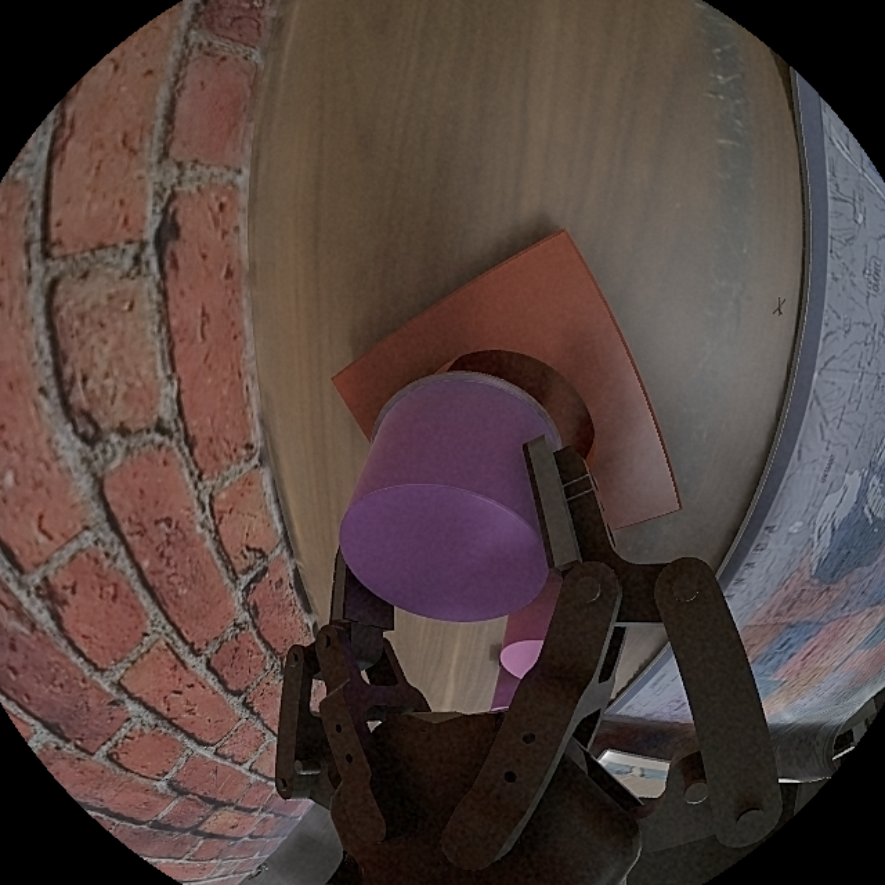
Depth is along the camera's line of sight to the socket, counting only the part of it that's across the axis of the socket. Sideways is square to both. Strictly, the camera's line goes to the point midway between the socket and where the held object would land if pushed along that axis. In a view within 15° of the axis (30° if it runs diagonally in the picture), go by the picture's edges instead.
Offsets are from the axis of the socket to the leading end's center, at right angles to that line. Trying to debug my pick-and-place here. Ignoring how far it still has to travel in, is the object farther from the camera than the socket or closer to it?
Farther

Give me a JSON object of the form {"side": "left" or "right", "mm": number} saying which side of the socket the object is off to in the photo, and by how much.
{"side": "left", "mm": 7.7}

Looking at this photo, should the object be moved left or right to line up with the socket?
It should be moved right.

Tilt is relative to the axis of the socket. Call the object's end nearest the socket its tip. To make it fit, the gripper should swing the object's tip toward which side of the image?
Right

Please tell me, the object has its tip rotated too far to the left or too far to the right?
Too far to the left.

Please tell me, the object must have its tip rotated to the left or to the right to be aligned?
To the right.
